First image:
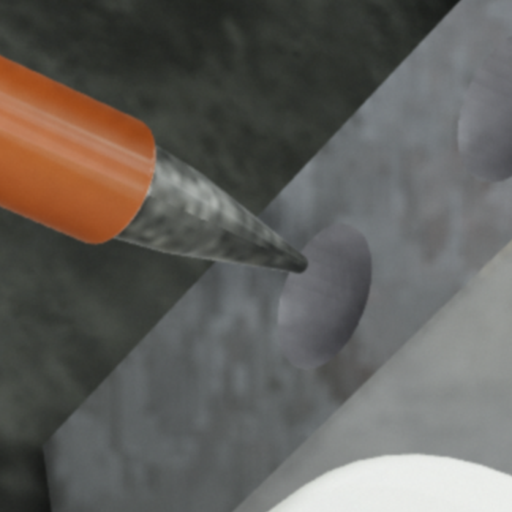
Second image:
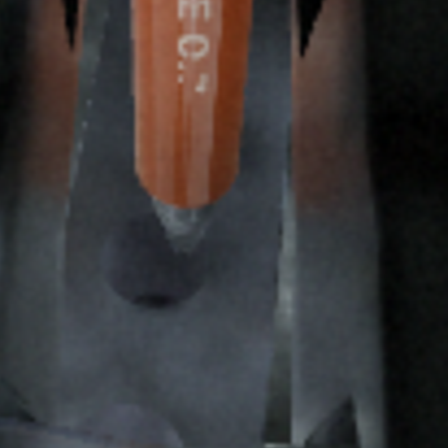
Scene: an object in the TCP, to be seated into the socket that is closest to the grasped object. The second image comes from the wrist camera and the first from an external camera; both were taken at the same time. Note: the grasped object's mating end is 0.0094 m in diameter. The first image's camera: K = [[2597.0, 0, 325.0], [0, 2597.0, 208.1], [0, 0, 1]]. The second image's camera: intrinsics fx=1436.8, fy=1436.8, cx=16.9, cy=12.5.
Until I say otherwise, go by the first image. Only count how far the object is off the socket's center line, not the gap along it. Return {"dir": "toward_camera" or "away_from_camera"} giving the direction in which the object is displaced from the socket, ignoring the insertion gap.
{"dir": "away_from_camera"}
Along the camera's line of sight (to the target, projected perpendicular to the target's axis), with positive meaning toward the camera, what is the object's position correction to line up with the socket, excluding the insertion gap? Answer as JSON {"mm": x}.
{"mm": 3.1}
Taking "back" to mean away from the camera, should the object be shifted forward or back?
forward
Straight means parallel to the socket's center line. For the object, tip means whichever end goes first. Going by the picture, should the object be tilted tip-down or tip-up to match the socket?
tip-up
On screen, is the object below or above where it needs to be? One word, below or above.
above
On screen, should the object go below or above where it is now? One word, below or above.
below
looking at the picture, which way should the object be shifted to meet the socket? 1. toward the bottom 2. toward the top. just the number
1
